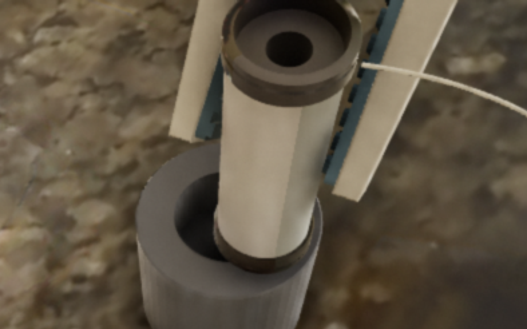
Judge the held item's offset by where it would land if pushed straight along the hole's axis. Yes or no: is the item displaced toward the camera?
Yes

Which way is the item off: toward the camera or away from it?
Toward the camera, 3.8 mm.

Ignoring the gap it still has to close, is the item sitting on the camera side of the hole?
Yes

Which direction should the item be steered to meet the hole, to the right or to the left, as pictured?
It should be steered to the left.

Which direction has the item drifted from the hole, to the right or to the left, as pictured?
It has drifted to the right.

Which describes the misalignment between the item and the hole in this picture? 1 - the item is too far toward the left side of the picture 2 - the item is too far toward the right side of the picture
2

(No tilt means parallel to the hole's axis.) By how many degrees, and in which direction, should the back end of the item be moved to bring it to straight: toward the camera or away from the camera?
2°, away from the camera
